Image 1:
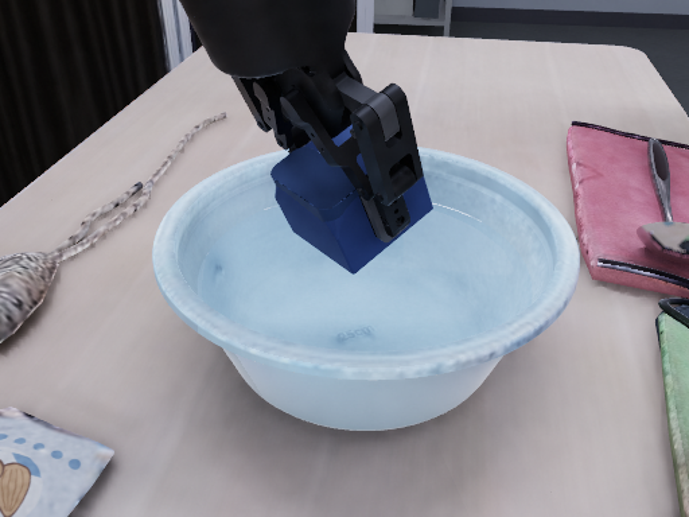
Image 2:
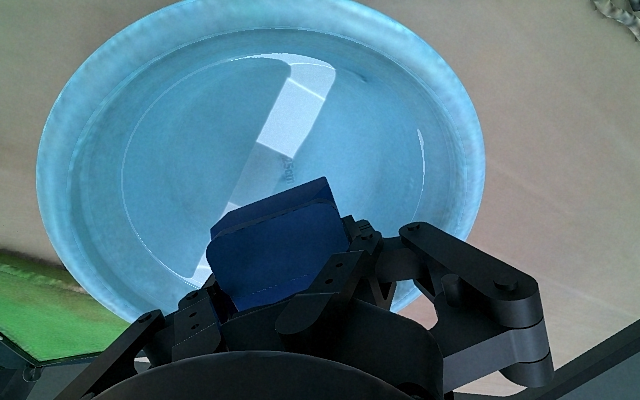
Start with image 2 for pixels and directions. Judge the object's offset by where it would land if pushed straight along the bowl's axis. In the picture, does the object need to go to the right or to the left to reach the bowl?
It needs to go to the left.
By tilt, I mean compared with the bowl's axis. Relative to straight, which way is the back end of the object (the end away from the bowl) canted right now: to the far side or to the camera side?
Camera side
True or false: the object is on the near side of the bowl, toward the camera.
True
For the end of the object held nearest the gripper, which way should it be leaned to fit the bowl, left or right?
right
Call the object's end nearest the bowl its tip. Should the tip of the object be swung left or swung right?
It should be swung left.
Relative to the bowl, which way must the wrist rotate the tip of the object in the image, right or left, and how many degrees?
Left, 5.9 degrees
